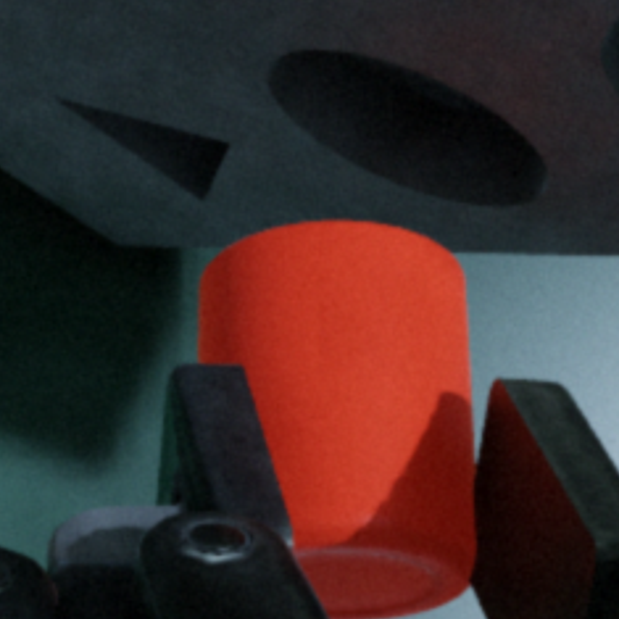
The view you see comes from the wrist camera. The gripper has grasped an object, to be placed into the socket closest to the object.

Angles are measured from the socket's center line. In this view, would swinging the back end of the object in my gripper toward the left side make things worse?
No
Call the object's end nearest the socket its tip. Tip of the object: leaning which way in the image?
Left
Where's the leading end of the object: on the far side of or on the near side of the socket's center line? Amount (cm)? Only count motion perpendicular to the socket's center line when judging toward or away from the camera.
0.06 cm to the far side
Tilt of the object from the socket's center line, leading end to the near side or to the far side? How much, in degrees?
14.2° to the far side
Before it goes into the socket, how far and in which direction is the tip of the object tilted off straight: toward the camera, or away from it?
14.2° away from the camera
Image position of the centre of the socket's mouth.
(404, 131)
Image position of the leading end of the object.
(330, 282)
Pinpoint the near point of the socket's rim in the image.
(429, 77)
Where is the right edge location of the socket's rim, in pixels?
(544, 192)
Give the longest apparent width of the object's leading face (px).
265
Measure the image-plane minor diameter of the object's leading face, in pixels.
122
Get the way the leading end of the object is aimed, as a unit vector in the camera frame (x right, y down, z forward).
[0.04, -0.89, 0.45]
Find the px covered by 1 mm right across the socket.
8.9
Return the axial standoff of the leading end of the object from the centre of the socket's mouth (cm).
1.97
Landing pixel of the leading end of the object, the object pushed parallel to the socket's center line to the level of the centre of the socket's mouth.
(399, 131)
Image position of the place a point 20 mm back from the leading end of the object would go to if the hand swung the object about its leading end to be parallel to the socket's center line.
(257, 443)
